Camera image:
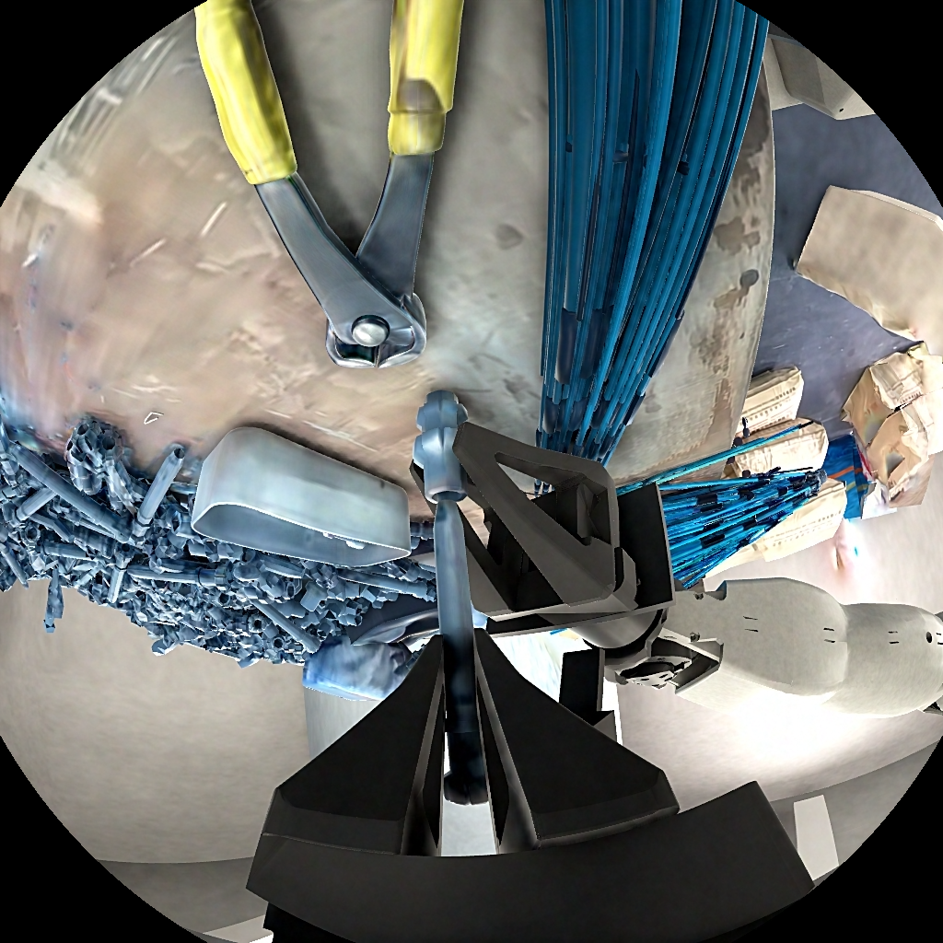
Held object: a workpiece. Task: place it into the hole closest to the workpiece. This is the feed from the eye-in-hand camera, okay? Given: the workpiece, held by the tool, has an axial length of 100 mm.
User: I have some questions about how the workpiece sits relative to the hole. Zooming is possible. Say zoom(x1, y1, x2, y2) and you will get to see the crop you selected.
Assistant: zoom(350, 470, 520, 640)
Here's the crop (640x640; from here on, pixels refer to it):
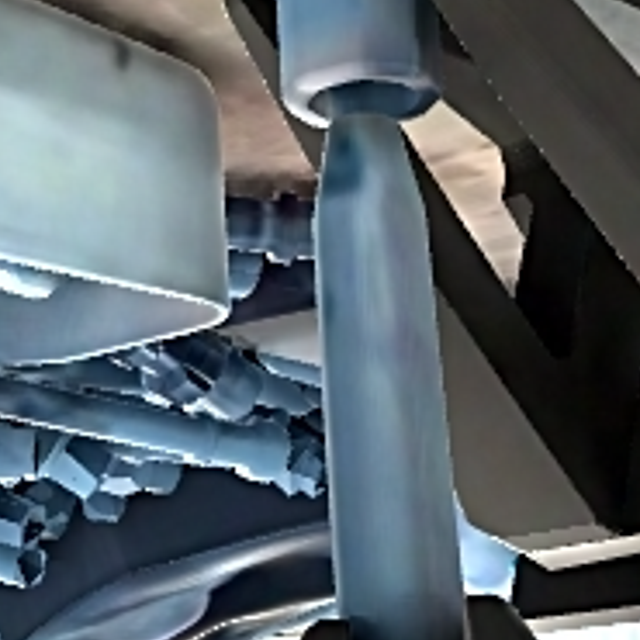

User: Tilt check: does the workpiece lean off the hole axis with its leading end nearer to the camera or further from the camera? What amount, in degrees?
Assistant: Further, 4°

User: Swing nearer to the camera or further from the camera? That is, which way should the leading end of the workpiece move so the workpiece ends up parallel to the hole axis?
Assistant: Nearer
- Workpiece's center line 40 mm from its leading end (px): [396, 553]
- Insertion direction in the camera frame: [-0.10, -0.89, 0.44]
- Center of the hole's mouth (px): [364, 101]
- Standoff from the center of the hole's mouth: 1.8 mm
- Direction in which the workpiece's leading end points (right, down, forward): [-0.10, -0.86, 0.50]
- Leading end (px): [362, 127]
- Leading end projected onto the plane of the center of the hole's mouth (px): [360, 110]
